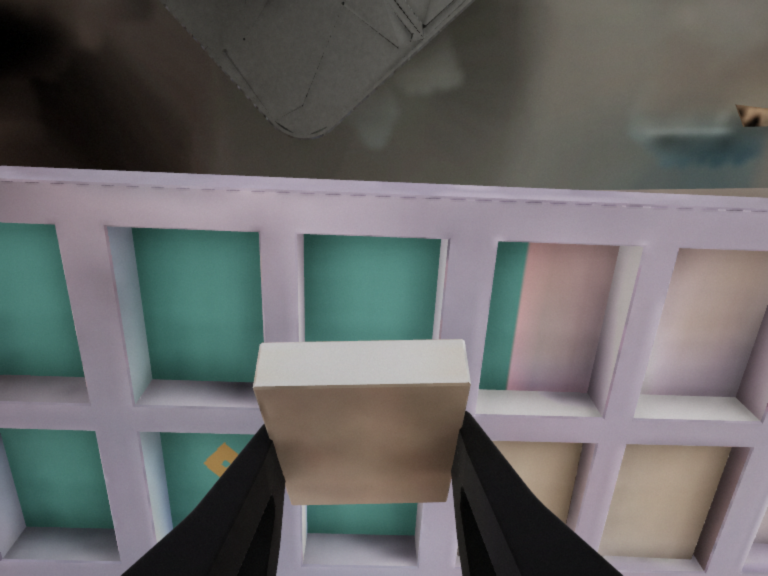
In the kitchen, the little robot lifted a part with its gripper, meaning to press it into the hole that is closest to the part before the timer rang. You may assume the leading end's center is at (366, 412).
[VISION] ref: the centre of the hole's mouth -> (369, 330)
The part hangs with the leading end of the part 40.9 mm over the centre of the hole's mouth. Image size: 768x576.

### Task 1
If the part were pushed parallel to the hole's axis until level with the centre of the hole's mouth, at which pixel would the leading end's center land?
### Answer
(368, 326)

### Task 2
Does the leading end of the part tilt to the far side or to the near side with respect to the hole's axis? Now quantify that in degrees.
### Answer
Near side, 25°

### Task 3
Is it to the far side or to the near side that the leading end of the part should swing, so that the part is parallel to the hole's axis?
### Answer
Far side

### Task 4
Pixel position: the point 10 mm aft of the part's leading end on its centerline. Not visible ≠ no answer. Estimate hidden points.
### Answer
(366, 455)

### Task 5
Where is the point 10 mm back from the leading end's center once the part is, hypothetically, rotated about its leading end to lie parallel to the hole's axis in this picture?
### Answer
(365, 441)

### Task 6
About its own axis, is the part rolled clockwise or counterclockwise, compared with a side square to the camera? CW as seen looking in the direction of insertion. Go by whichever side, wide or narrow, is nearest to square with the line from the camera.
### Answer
Counterclockwise

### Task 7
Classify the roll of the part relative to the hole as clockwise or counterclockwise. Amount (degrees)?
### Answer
Counterclockwise, 3°

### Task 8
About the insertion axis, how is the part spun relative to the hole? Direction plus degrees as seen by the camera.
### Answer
CCW 3°

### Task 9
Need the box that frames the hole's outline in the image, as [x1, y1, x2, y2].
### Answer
[295, 232, 449, 414]

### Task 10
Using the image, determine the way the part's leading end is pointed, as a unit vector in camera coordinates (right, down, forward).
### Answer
[-0.02, -0.74, 0.67]

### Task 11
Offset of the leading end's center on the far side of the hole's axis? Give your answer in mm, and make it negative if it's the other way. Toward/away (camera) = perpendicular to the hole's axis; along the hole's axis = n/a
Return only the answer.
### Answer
-1.2

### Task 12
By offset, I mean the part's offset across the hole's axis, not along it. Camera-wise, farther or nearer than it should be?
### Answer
Nearer

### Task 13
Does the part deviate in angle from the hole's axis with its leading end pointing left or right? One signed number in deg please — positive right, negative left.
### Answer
-1

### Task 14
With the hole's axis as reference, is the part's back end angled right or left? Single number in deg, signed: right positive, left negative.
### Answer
1
